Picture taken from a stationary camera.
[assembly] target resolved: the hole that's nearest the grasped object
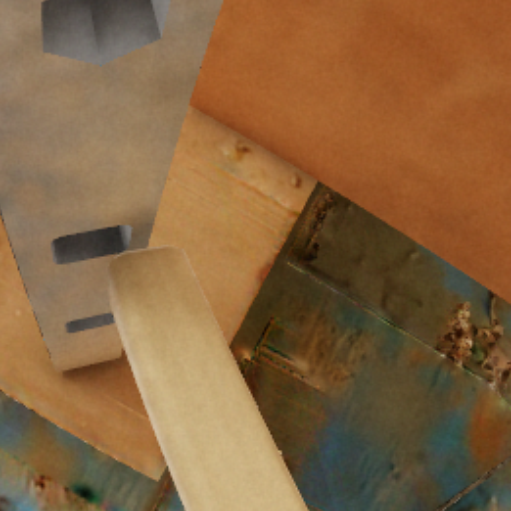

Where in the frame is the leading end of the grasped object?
[143, 271]
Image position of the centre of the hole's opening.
[91, 245]
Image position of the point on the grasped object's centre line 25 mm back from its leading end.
[174, 347]
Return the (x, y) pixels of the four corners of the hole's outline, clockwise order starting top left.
[49, 238], [133, 222], [128, 251], [53, 266]
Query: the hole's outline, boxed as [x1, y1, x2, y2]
[49, 222, 133, 266]
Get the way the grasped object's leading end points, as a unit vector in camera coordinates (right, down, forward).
[-0.42, -0.69, 0.58]
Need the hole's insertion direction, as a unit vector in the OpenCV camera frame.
[-0.30, -0.93, 0.21]
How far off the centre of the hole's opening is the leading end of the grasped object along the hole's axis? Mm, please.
9.2 mm
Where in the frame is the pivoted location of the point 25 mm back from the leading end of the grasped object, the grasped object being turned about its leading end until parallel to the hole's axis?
[169, 368]
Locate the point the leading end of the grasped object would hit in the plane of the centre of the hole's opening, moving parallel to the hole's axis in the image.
[135, 237]
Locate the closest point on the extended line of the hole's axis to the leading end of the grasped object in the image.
[99, 279]
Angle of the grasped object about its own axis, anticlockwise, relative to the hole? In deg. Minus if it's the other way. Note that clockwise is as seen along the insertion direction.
-3
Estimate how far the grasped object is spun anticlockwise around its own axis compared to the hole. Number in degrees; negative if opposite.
-3
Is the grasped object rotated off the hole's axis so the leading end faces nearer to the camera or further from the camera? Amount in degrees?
27° further
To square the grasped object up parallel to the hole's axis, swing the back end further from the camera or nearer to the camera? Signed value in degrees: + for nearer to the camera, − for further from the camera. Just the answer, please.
-27
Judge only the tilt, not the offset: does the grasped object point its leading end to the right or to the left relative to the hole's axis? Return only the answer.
Left
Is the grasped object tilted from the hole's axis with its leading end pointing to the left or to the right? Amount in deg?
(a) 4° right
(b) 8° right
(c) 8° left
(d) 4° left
d
